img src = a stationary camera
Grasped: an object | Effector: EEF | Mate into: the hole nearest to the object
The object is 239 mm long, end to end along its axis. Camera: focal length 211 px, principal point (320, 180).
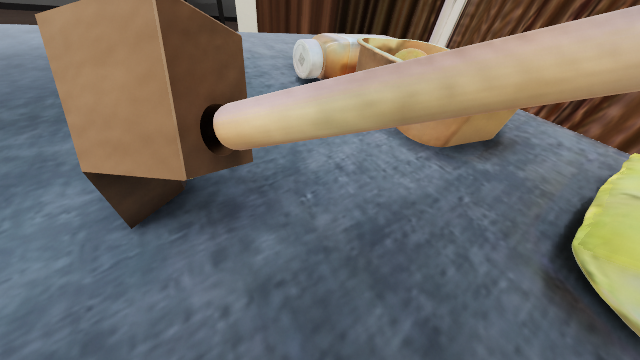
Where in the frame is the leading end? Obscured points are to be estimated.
(225, 129)

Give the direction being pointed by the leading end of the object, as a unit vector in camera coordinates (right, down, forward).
[-0.94, 0.07, 0.32]

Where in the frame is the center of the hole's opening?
(221, 130)

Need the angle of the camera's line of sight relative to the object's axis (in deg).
49°

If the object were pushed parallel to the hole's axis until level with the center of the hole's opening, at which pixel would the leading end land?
(221, 129)

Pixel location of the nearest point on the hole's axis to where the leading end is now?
(225, 130)

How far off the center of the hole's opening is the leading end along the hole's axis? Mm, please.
1.3 mm

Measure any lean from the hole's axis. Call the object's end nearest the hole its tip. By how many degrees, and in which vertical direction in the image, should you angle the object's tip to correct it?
8° up

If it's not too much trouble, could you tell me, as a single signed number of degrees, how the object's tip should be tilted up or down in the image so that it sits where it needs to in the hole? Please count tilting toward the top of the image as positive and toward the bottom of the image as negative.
+8°
